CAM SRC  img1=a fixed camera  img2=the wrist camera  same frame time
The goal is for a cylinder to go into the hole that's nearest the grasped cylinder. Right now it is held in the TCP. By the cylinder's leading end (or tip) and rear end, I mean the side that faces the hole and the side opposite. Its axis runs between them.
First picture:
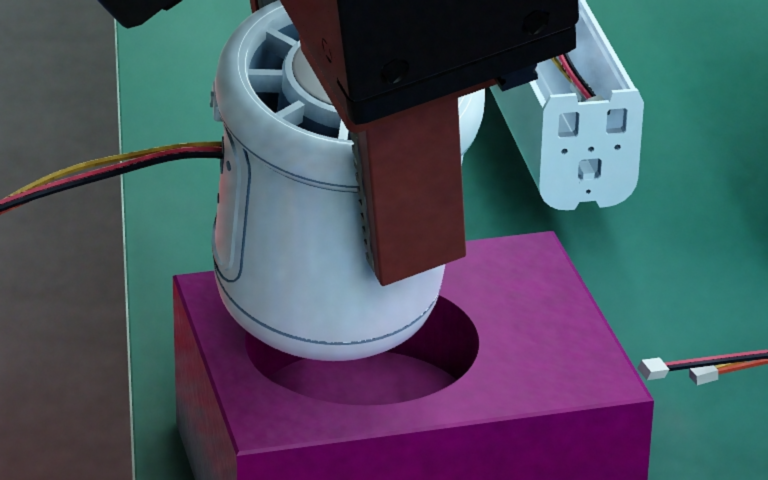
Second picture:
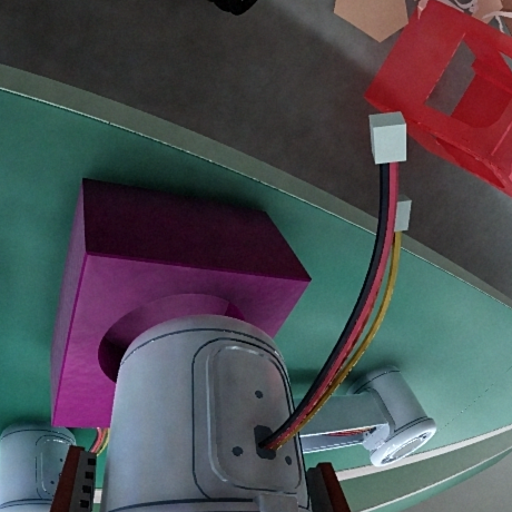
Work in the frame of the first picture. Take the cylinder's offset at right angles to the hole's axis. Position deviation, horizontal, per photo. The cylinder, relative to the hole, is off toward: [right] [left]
Left

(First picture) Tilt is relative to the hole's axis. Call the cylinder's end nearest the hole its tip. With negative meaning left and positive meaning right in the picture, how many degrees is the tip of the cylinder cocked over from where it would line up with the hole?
-5°

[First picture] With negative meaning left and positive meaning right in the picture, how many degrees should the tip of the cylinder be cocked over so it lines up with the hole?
5°

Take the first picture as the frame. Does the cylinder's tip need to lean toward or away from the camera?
It needs to lean toward the camera.

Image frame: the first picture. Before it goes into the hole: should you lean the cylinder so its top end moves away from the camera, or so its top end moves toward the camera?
away

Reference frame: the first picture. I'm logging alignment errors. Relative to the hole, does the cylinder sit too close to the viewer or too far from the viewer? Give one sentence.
It sits too far from the viewer.

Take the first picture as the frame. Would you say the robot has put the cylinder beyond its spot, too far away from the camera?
Yes

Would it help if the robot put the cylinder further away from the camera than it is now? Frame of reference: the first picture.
No
